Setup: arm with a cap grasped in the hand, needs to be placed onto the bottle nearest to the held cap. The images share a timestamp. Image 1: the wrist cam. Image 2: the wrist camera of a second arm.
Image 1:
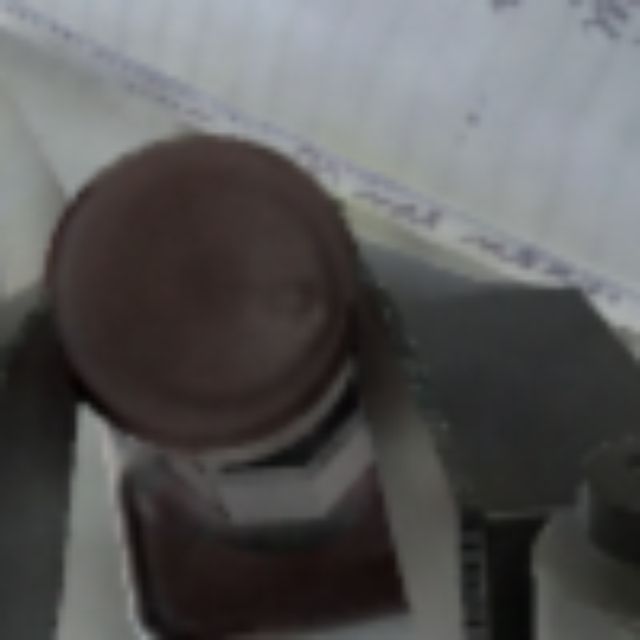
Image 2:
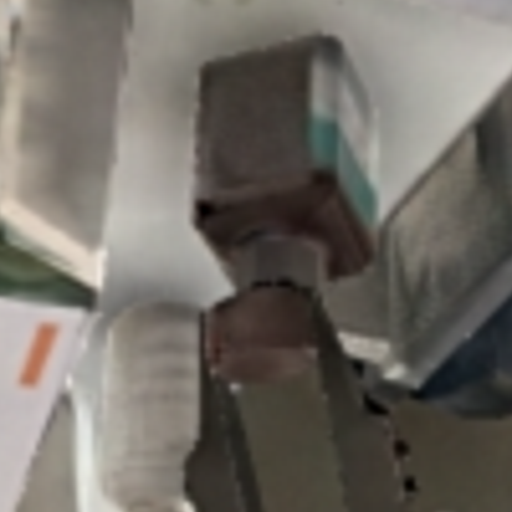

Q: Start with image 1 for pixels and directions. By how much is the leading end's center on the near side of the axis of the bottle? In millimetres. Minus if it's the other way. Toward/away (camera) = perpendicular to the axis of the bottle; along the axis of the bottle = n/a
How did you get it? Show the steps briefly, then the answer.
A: Image 1: leading end at [213, 320], bottle at [260, 377]
Image 2: leading end at [261, 308], bottle at [280, 304]
Let g be the gap along the axis, d the offset away from image 1's camera, and s the offset to the right in image 1
s ≈ -2.8 mm
In image 1 it looks 6.3 mm out along the axis: 0.4 g + 0.92 d + 0.03 s = 6.3
In image 2 it looks 1.1 mm out along the axis: 0.82 g - 0.52 d - 0.24 s = 1.1
Solving: g = 3.9 mm, d = 5.3 mm
Answer: -5.3
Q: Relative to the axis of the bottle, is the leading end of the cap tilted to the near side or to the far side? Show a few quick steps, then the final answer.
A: Leading end at [213, 320]
10 mm back along its center line: [206, 296]
If it were straight, that would be at [198, 271]
The difference has a component of 25.3 px to the near side
At about 10.04 px/mm, that's 25.3 / 10.04 = 2.5 mm
Its back end leans asin(2.5 / 10) = 14° that way, so its leading end points to the far side
Answer: Far side
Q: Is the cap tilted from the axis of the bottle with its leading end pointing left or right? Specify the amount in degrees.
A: 0°
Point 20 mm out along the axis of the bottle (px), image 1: [235, 281]
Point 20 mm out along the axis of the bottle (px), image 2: [279, 373]
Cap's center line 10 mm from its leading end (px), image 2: [264, 347]
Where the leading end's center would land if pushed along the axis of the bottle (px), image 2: [261, 295]
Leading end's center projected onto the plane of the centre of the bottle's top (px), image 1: [219, 337]
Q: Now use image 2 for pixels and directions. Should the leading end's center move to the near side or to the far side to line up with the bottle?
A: Far side
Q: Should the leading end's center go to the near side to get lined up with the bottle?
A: No
